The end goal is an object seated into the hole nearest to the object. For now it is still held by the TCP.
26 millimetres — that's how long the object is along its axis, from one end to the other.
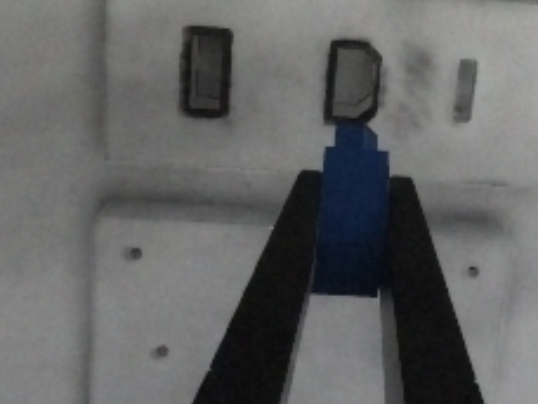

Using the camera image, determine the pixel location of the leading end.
(354, 155)
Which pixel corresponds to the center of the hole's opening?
(354, 84)
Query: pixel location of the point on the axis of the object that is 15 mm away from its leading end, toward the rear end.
(351, 207)
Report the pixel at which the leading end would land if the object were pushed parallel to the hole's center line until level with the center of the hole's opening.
(353, 94)
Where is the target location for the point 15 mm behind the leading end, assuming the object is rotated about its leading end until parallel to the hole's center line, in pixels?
(354, 189)
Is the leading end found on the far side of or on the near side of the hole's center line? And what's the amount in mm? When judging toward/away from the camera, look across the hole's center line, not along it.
2.8 mm to the far side
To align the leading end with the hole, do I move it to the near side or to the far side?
near side
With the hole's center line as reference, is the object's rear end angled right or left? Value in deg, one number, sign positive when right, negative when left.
-2
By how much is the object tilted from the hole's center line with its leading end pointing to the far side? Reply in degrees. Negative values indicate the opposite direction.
-15
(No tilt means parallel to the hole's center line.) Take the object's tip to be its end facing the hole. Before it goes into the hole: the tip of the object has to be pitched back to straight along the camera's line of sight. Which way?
Away from the lens
